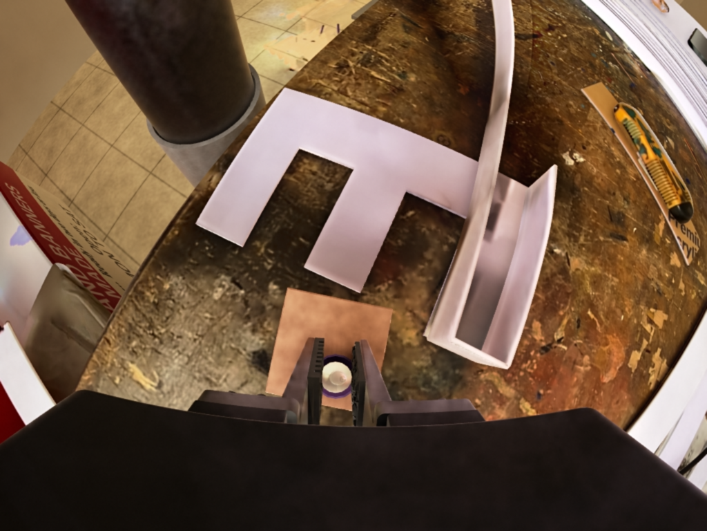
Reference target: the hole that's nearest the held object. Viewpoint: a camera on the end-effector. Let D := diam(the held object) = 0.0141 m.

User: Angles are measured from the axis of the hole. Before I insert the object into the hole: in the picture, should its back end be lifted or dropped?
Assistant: Dropped
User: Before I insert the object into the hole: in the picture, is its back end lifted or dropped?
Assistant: Lifted
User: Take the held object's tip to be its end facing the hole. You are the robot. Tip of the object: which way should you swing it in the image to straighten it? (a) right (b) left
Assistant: a
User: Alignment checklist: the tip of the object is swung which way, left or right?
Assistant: left
